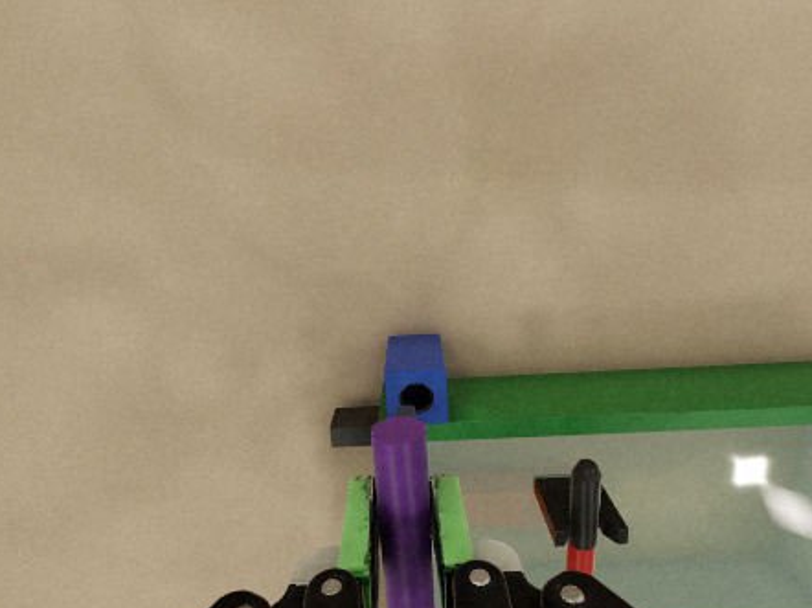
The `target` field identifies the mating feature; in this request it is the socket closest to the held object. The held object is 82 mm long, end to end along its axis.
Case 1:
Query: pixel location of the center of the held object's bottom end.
(406, 411)

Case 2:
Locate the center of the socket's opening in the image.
(416, 398)

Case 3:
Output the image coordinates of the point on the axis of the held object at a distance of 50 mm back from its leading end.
(405, 480)

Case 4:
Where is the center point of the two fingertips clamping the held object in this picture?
(404, 507)

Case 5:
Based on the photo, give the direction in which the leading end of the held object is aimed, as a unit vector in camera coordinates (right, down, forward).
[0.01, -0.32, 0.95]

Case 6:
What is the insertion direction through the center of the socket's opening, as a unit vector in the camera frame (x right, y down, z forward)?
[0.02, -0.33, 0.94]

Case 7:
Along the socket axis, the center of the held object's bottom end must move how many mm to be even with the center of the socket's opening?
7.4 mm

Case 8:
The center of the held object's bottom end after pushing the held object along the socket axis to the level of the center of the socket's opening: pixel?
(406, 403)

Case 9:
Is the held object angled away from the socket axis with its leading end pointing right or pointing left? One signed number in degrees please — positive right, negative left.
0

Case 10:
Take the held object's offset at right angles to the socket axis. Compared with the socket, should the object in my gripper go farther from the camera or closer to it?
It should go closer to the camera.

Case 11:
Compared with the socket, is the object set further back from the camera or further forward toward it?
Further back

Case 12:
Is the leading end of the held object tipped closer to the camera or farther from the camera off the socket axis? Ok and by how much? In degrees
0 deg
